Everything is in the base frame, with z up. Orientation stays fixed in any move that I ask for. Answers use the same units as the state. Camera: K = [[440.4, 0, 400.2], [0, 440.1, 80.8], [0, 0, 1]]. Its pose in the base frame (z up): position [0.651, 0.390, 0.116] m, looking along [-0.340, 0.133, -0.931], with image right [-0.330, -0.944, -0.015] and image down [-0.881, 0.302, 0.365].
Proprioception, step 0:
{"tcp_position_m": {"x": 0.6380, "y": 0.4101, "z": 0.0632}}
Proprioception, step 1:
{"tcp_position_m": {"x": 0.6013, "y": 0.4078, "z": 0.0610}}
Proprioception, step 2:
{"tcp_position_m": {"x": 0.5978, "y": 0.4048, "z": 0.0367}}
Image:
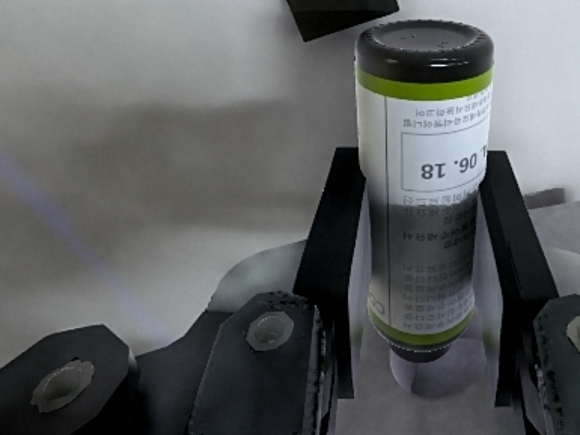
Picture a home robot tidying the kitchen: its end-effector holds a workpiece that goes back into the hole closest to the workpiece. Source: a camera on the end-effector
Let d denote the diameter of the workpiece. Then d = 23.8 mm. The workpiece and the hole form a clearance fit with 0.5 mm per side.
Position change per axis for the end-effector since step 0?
{"x": -0.0402, "y": -0.0053, "z": -0.0265}
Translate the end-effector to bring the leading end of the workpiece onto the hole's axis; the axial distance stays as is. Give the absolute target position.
{"x": 0.5978, "y": 0.4016, "z": 0.0369}
